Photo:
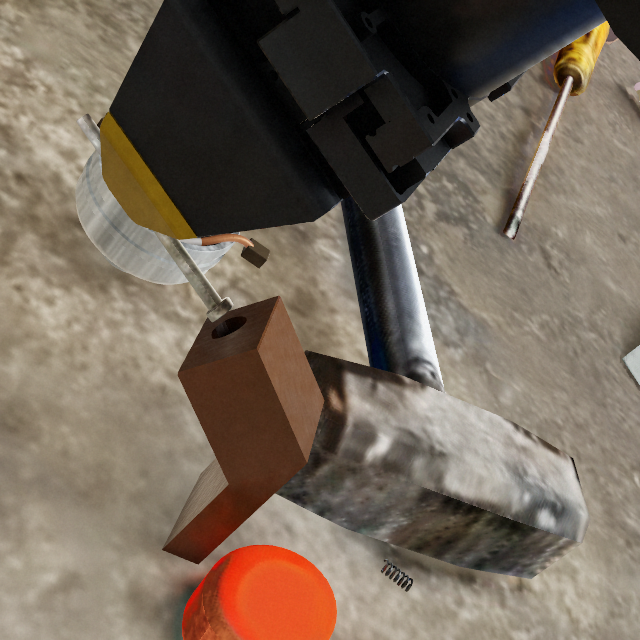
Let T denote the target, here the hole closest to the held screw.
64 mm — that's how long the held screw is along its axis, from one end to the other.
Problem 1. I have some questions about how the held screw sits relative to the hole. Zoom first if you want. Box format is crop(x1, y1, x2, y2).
crop(140, 190, 310, 360)
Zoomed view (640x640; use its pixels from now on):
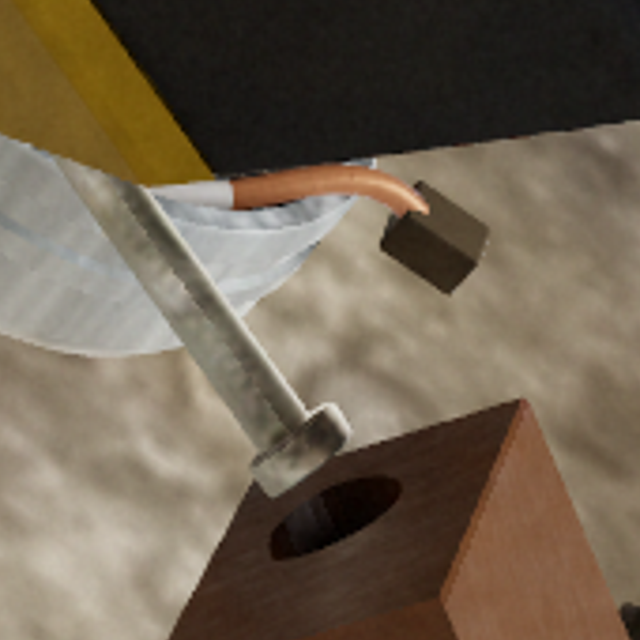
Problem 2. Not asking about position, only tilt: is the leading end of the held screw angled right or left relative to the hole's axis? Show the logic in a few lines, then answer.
Leading end at (314, 465)
20 mm back along its center line: (152, 239)
If it were straight, that would be at (205, 219)
The difference has a component of 56.7 px left
At about 14.09 px/mm, that's 56.7 / 14.09 = 4.0 mm
Its back end leans asin(4.0 / 20) = 12° that way, so its leading end points right
Answer: Right
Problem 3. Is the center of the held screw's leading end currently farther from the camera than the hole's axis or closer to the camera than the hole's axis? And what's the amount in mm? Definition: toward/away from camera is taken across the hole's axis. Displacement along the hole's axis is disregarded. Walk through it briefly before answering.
Leading end at (314, 465), hole at (335, 514)
Gap along the axis ≈ 4.1 mm
Pushed straight in, it lands at (336, 514)
Its miss has a component of 0.3 px closer to the camera
Scale that way ≈ 4.37 px/mm
Offset = 0.3 / 4.37 = 0.1 mm
Answer: Closer, 0.1 mm
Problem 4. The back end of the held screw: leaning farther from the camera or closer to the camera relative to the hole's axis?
Farther
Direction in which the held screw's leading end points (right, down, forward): [0.57, 0.81, 0.16]
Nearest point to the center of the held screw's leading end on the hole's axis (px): (313, 465)
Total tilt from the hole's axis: 16°
